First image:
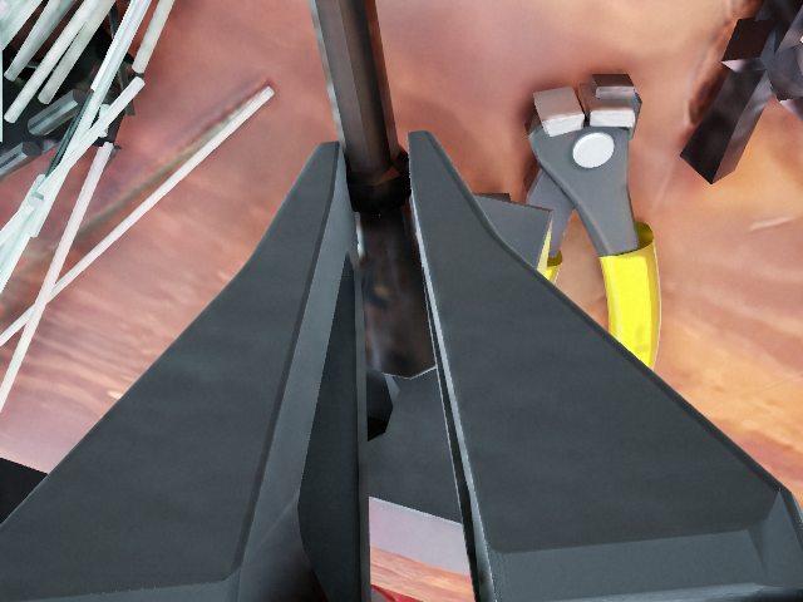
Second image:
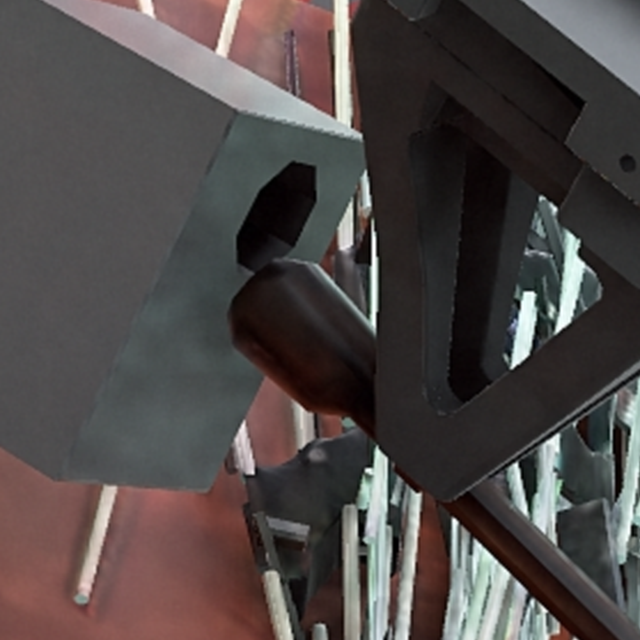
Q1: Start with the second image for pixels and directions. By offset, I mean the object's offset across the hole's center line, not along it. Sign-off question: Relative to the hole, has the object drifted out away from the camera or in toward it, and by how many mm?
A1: In toward the camera, 8.9 mm
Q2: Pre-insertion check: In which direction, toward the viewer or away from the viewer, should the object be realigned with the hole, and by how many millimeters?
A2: Away from the viewer, 8.9 mm
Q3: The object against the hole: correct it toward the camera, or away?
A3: away
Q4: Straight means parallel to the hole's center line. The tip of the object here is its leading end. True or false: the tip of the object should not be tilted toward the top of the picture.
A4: True
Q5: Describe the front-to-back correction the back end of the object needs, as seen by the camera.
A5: Leaning toward the camera
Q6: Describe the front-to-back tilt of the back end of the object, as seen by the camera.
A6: Leaning away from the camera
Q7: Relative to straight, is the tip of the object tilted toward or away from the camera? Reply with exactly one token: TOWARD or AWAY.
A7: TOWARD
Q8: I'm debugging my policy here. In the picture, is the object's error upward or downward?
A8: Downward
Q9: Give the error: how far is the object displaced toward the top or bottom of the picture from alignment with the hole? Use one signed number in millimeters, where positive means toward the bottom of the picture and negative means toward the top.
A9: +10.4 mm
